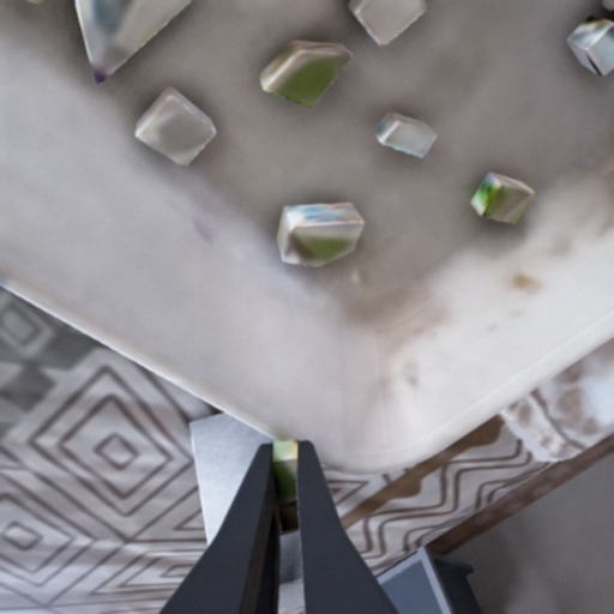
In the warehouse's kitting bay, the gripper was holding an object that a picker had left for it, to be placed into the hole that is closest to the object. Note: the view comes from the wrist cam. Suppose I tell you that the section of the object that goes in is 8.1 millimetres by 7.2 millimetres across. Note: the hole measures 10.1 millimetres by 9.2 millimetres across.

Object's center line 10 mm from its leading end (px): (285, 457)
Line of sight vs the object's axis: 51°
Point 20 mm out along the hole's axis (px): (285, 468)
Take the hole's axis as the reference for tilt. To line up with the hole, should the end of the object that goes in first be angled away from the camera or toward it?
away
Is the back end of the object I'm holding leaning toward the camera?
No.
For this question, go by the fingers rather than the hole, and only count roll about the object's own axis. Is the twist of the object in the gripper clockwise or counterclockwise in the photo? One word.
counterclockwise
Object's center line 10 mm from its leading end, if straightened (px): (285, 470)
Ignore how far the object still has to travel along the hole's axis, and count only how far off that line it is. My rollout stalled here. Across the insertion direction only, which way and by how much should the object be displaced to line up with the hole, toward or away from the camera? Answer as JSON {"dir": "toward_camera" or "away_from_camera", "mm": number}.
{"dir": "away_from_camera", "mm": 2.8}
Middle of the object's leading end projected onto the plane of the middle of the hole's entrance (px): (295, 518)
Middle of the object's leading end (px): (289, 492)
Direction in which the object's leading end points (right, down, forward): [0.10, 0.93, 0.36]
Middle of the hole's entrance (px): (294, 508)
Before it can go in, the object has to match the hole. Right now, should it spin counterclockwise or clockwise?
counterclockwise
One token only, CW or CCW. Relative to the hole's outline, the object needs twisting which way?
CCW
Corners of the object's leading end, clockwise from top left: (275, 483), (300, 479), (304, 501), (278, 505)
